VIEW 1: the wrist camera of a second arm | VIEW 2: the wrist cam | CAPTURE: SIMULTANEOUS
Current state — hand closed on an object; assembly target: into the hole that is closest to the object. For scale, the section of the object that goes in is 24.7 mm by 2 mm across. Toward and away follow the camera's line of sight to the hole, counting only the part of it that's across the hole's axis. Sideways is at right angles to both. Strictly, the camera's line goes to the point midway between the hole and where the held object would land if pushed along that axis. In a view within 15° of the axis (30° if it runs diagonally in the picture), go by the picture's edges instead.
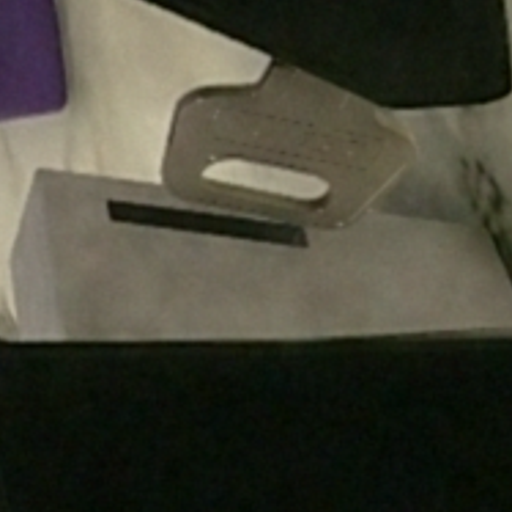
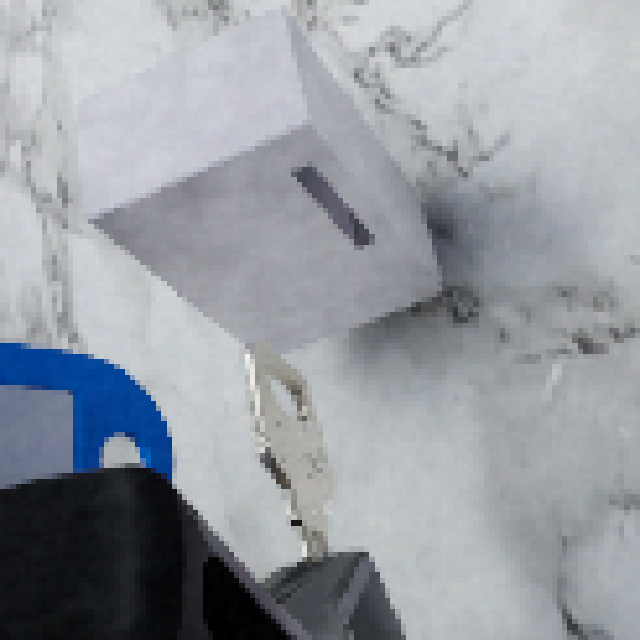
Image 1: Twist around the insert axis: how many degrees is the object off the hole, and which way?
3°, clockwise
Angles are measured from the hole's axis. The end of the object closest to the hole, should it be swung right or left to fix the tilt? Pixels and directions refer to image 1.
It should be swung right.
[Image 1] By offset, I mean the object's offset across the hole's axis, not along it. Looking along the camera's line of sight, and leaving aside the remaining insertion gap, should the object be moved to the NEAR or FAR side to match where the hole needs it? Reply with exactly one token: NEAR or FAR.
FAR
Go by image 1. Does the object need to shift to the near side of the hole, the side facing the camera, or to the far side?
far
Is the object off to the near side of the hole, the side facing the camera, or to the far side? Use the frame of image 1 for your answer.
near
